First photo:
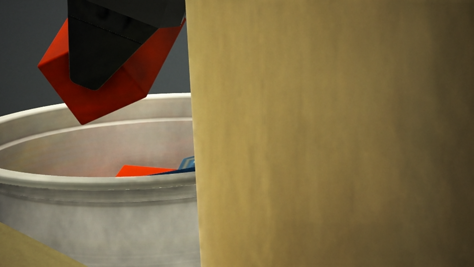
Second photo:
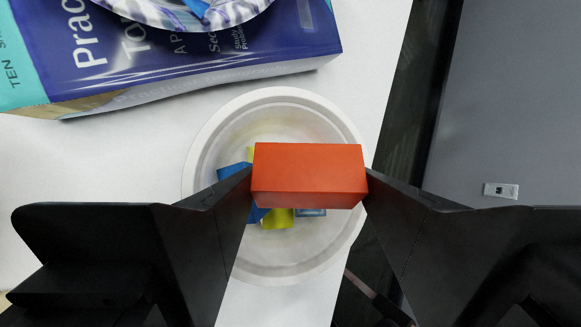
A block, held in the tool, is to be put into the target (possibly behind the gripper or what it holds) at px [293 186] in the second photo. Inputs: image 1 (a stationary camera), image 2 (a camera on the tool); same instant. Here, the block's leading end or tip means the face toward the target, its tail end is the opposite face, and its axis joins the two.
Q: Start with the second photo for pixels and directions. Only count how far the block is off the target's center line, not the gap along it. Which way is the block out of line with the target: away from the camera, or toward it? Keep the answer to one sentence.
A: It is out of line toward the camera.
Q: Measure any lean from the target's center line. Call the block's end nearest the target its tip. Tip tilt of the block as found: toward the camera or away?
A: As found, the tip is tilted 26° away from the camera.
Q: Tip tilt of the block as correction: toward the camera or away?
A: As correction, the tip should be tilted 26° toward the camera.
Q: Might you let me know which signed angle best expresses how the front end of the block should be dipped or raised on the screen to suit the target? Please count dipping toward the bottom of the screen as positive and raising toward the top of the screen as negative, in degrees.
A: -17°
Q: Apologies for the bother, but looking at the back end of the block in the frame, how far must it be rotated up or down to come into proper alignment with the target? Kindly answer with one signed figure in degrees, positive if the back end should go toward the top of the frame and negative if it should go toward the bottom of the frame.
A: -17°
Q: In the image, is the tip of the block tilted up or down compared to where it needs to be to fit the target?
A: down
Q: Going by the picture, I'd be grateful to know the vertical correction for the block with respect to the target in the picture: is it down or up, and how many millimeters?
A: Down, 2.9 mm
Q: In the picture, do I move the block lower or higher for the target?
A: Move it lower in the picture.
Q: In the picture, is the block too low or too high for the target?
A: It's too high in the picture.
